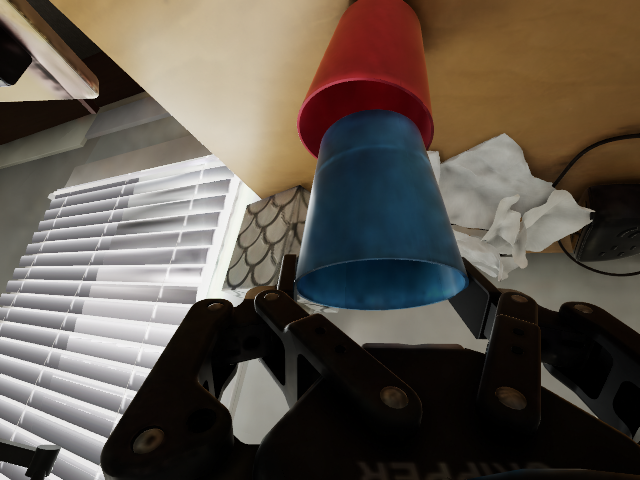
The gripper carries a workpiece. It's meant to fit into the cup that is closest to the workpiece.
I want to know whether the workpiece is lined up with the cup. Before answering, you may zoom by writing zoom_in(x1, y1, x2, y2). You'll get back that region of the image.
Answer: zoom_in(130, 0, 520, 390)
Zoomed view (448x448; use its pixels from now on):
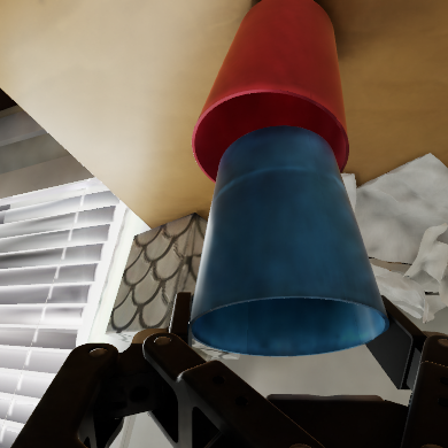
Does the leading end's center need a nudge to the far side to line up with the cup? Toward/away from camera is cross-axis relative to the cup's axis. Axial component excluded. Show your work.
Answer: Leading end at x=275, y=170, cup at x=267, y=156
Gap along the axis ≈ 6.2 mm
Pushed straight in, it lands at x=276, y=160
Its miss has a component of 3.3 px to the far side
Scale that way ≈ 1.41 px/mm
Offset = 3.3 / 1.41 = 2.3 mm
Answer: no
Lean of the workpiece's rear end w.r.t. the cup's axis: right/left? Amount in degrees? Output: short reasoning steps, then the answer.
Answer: Leading end at x=275, y=170
50 mm back along its center line: x=280, y=259
If it were straight, that would be at x=263, y=259
The difference has a component of 16.9 px right
At about 2.3 px/mm, that's 16.9 / 2.3 = 7.3 mm
Its rear end leans asin(7.3 / 50) = 8° that way, so its leading end points left
Answer: right, 8°
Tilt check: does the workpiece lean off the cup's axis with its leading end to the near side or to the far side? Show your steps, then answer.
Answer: If it were straight, the workpiece would be seen about 50° from end-on
It's seen about 49° from end-on
Its rear end leans 50 - 49 = 1° to the near side, so its leading end points to the far side
Answer: far side
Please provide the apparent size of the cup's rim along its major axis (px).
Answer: 151 px
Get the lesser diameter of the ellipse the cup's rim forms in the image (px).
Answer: 108 px
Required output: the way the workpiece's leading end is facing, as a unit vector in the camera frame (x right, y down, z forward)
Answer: [0.02, -0.90, 0.44]
